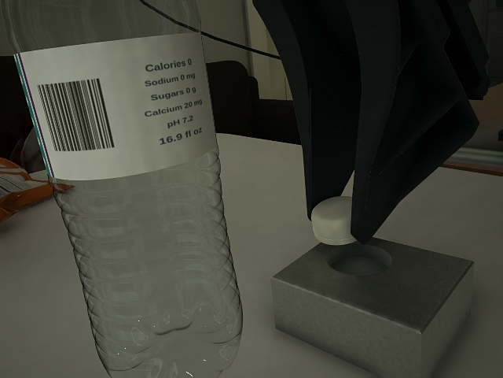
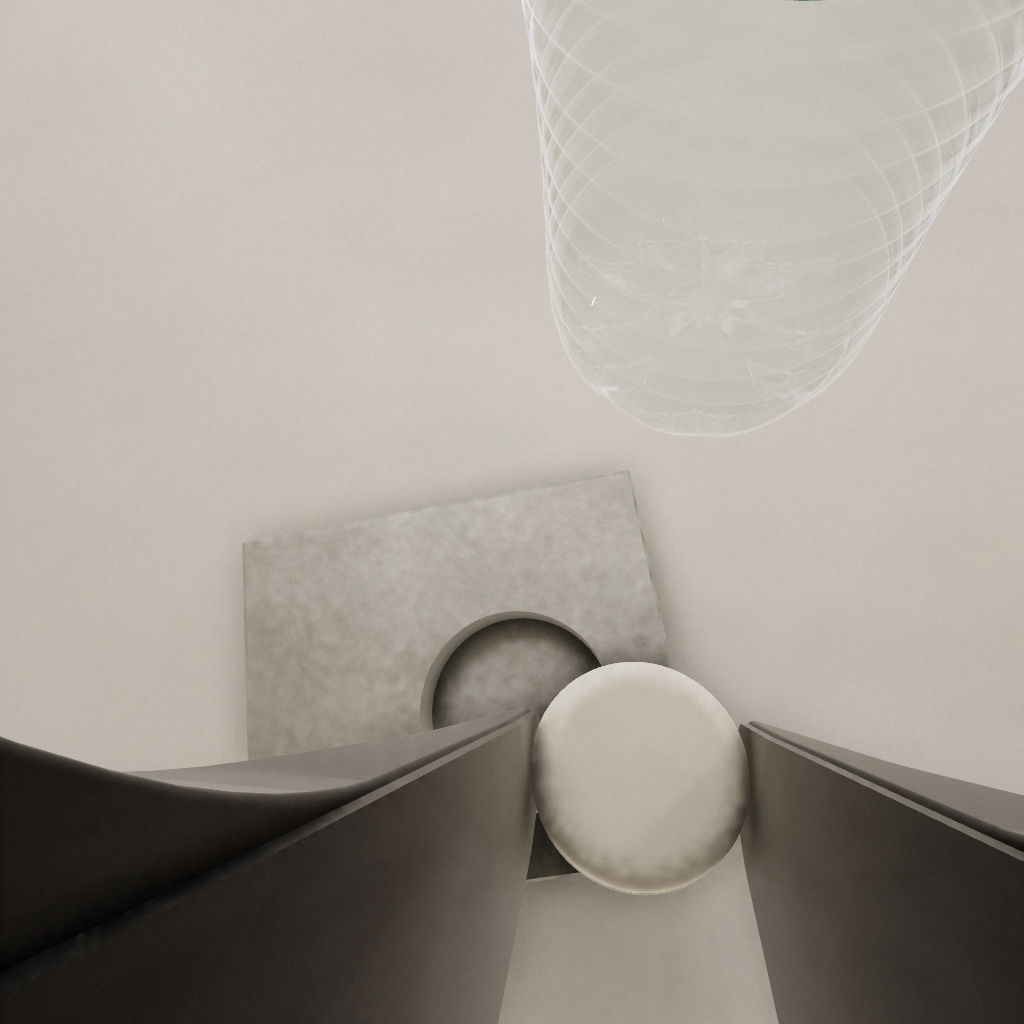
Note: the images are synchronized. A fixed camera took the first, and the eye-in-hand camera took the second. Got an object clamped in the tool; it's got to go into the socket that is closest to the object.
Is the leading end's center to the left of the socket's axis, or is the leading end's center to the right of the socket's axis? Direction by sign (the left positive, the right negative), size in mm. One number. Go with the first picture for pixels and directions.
7.8
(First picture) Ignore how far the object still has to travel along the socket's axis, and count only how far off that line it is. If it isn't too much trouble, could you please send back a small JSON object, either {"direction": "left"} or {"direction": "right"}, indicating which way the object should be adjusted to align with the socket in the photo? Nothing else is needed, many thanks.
{"direction": "right"}
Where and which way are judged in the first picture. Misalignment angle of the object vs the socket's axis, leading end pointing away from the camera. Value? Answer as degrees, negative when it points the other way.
8
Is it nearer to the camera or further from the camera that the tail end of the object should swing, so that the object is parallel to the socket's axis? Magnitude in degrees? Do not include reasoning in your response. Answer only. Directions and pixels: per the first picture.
8 degrees further
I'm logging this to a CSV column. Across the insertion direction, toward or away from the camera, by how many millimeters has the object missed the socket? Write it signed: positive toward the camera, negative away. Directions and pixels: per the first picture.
-18.8
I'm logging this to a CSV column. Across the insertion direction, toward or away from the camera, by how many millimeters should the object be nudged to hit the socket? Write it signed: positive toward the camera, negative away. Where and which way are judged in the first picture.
18.8
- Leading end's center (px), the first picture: [341, 228]
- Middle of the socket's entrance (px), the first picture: [358, 258]
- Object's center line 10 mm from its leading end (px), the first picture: [338, 212]
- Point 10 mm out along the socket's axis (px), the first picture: [357, 239]
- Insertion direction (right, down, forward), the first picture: [0.10, 0.94, 0.33]
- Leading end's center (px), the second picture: [635, 778]
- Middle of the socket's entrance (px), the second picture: [515, 708]
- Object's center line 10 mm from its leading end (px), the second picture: [637, 767]
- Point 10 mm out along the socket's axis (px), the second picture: [506, 706]
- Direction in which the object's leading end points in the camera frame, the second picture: [0.13, 0.47, 0.87]
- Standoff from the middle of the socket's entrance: 6.9 mm
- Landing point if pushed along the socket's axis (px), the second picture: [634, 775]
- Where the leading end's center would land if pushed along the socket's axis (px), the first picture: [341, 240]
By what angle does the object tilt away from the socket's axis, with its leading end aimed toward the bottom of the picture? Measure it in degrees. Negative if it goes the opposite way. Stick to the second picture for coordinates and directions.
11
